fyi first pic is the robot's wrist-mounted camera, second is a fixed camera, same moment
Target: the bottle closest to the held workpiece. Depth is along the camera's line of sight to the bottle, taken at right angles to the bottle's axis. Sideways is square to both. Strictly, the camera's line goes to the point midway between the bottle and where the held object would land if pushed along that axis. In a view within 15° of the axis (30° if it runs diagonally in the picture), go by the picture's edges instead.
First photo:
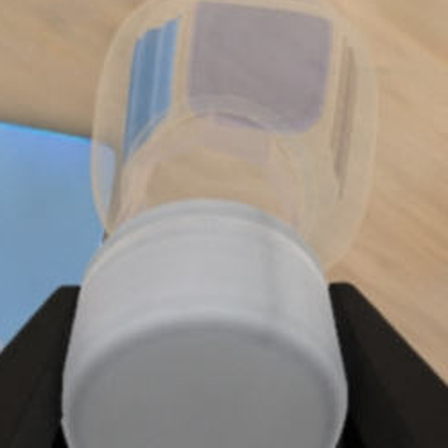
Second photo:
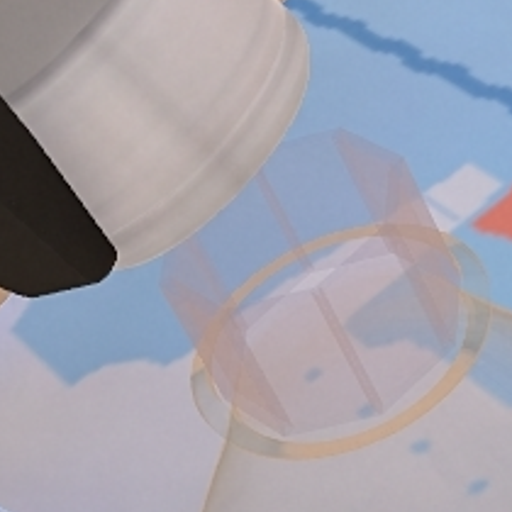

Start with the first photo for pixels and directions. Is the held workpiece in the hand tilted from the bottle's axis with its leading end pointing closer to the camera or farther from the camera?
Closer
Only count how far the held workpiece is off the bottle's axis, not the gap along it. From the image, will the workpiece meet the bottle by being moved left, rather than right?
Yes
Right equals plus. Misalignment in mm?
2.0 mm
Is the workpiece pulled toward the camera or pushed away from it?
pushed
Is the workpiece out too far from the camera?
Yes
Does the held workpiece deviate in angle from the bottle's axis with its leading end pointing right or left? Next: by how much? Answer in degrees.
10 degrees left
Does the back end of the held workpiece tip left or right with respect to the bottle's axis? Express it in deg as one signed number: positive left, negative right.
-10
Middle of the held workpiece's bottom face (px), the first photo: (204, 288)
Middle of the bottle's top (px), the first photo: (206, 227)
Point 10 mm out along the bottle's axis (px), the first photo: (198, 251)
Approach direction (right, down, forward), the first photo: [0.07, -0.07, 1.00]
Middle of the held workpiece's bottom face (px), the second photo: (200, 155)
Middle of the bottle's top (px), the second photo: (281, 220)
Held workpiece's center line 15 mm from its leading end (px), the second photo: (94, 54)
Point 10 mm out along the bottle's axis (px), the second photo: (242, 146)
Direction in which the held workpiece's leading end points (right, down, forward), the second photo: [0.64, 0.66, 0.39]
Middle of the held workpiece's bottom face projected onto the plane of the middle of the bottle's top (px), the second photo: (236, 220)
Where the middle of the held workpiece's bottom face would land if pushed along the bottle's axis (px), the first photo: (210, 263)
